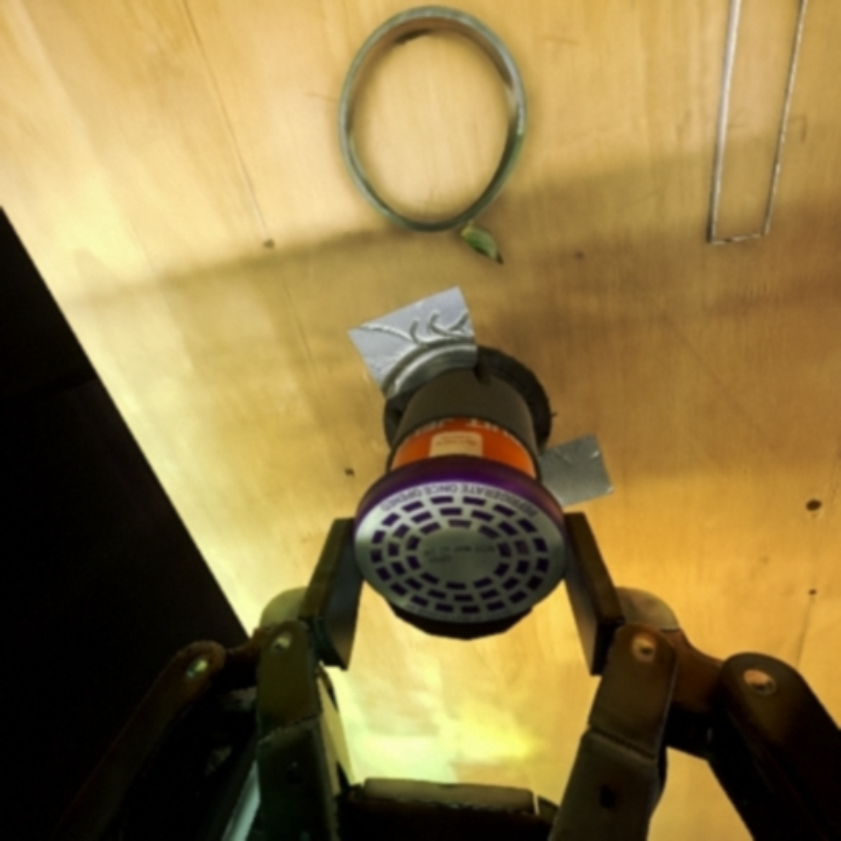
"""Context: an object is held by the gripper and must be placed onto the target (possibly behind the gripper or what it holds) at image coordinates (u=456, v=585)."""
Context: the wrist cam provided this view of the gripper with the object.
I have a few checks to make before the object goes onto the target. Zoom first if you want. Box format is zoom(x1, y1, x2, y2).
zoom(310, 260, 790, 740)
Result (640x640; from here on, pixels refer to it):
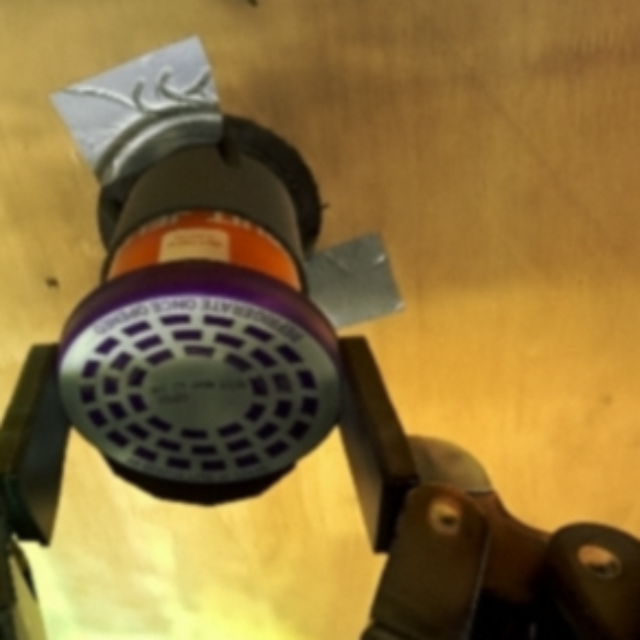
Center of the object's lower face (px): (197, 368)
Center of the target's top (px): (195, 433)
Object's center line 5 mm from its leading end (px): (196, 385)
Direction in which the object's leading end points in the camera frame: [0.09, -0.55, 0.83]
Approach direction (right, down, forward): [0.11, -0.44, 0.89]
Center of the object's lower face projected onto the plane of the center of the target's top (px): (198, 343)
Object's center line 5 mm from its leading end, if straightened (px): (196, 383)
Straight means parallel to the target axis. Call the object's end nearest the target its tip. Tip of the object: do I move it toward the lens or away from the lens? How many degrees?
Away from the lens, 7°
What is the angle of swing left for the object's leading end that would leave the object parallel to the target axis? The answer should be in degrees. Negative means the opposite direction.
-1
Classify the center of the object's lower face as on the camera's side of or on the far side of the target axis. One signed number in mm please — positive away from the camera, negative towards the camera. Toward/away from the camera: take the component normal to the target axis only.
-31.3
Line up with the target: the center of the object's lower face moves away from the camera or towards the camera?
Away
